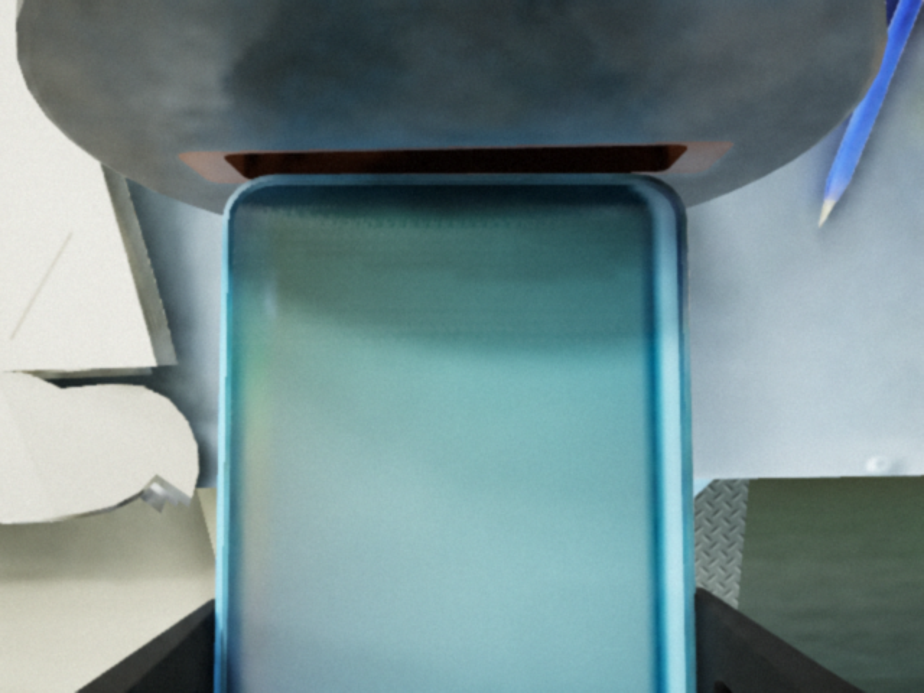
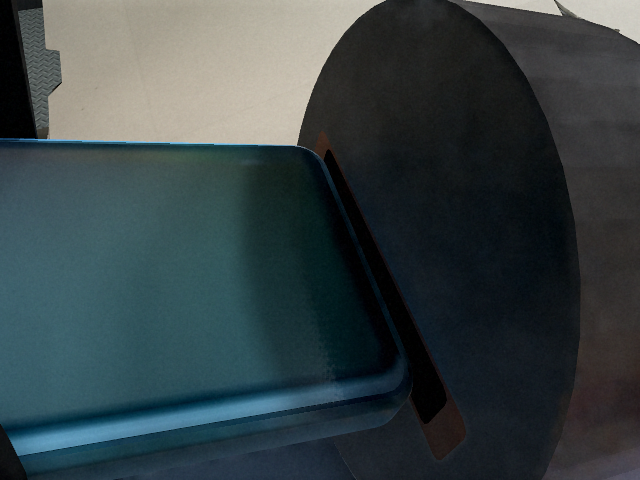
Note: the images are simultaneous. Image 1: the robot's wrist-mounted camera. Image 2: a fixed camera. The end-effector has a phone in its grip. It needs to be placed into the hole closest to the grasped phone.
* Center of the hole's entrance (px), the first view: (455,163)
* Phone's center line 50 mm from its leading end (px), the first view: (455,446)
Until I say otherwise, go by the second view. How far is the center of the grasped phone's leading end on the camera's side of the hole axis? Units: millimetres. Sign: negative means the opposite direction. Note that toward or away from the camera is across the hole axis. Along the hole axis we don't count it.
+1
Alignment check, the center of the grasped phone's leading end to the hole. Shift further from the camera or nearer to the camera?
Further
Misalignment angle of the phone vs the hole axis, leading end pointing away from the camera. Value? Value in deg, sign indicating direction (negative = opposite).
-1
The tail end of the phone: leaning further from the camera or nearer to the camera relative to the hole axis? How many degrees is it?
Further, 1 deg
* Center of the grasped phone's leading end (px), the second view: (357,262)
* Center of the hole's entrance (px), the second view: (369,265)
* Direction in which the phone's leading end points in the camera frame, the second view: [0.93, -0.04, 0.37]
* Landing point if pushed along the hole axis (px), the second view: (371,261)
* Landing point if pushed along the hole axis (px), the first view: (455,160)
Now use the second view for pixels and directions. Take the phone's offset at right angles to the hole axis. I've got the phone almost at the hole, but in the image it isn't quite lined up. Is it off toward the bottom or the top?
top
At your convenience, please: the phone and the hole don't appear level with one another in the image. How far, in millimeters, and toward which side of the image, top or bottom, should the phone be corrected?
Toward the bottom, 1 mm
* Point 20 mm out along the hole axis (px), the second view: (300,270)
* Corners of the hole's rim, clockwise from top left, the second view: (328,145), (449,400), (424,427), (317,178)
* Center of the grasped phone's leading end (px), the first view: (455,181)
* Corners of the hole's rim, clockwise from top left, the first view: (219,154), (692,144), (665,171), (247,180)
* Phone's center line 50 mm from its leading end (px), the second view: (162,274)
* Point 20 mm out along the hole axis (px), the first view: (457,265)
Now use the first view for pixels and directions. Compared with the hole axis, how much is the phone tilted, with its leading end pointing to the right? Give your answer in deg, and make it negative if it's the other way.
+1
